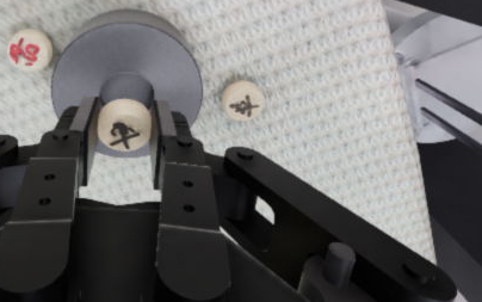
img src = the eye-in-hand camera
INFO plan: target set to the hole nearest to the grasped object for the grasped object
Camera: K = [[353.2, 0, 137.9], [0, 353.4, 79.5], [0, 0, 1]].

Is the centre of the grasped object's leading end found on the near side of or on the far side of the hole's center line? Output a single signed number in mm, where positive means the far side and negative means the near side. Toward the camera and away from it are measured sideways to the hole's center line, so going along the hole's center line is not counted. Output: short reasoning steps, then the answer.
Leading end at (125, 117), hole at (126, 96)
Gap along the axis ≈ 30.3 mm
Pushed straight in, it lands at (127, 88)
Its miss has a component of 7.6 px to the near side
Scale that way ≈ 1.65 px/mm
Offset = 7.6 / 1.65 = 4.6 mm
So: -4.6

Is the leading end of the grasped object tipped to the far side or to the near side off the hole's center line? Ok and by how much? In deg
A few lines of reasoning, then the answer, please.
If it were straight, the grasped object would be seen about 30° from end-on
It's seen about 43° from end-on
Its back end leans 43 - 30 = 13° to the far side, so its leading end points to the near side
So: Near side, 13°
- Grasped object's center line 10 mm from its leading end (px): (124, 132)
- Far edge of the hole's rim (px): (125, 120)
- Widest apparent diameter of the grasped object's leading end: 52 px
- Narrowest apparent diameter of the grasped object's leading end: 38 px
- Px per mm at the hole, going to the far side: 1.6
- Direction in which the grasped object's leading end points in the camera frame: [0.01, -0.60, 0.80]
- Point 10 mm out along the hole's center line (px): (126, 105)
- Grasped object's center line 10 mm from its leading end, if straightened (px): (124, 128)
